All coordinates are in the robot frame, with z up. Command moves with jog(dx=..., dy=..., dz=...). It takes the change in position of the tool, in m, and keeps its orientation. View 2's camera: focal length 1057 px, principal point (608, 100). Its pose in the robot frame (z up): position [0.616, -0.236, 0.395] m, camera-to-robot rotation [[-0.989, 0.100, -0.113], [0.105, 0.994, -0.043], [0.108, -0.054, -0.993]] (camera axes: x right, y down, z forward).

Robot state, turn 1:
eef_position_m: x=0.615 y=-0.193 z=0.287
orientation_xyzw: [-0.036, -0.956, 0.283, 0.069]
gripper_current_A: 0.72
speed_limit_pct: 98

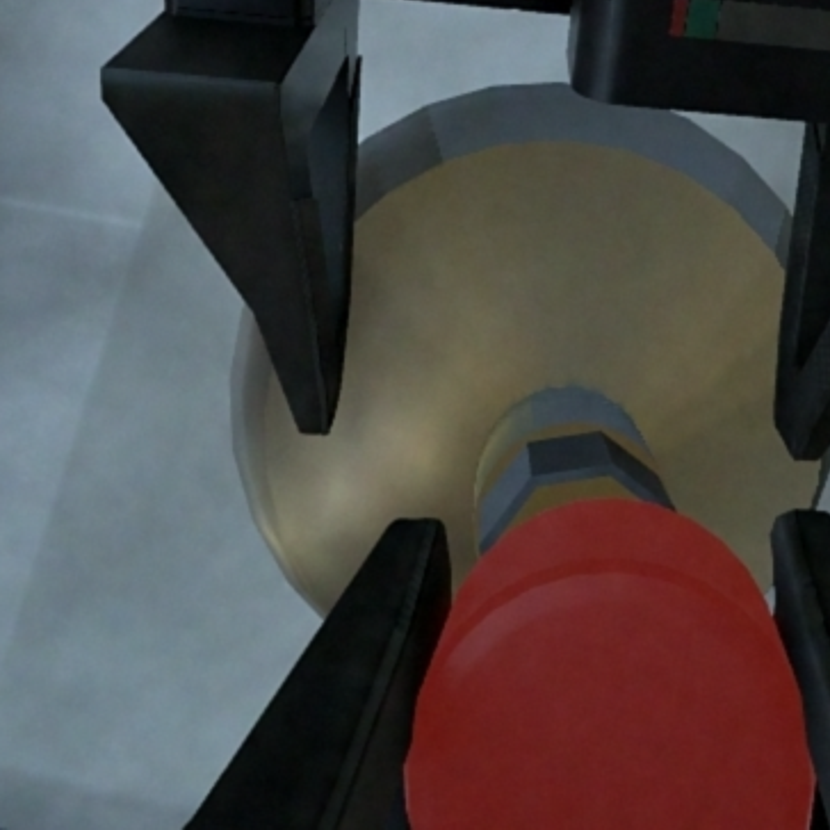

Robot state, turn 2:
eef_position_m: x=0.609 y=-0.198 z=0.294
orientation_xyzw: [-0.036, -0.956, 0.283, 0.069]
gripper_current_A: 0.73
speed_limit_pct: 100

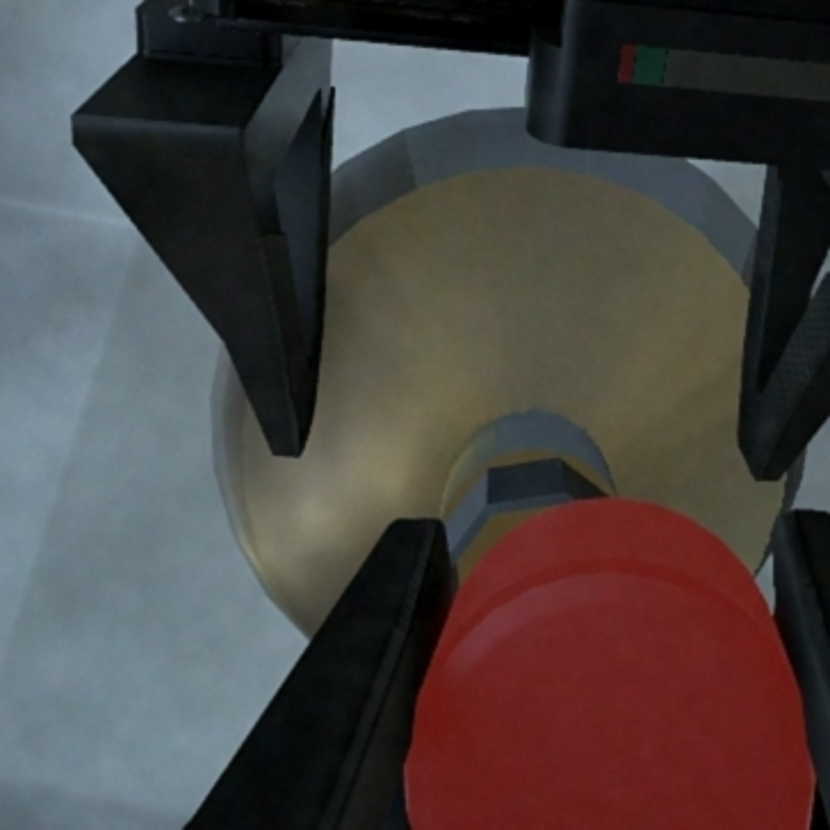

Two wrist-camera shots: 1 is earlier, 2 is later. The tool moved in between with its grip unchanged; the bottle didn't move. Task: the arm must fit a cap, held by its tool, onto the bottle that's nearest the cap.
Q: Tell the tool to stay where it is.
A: jog(dx=0.000, dy=0.000, dz=0.000)
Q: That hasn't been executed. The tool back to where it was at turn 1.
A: jog(dx=0.006, dy=0.005, dz=-0.007)
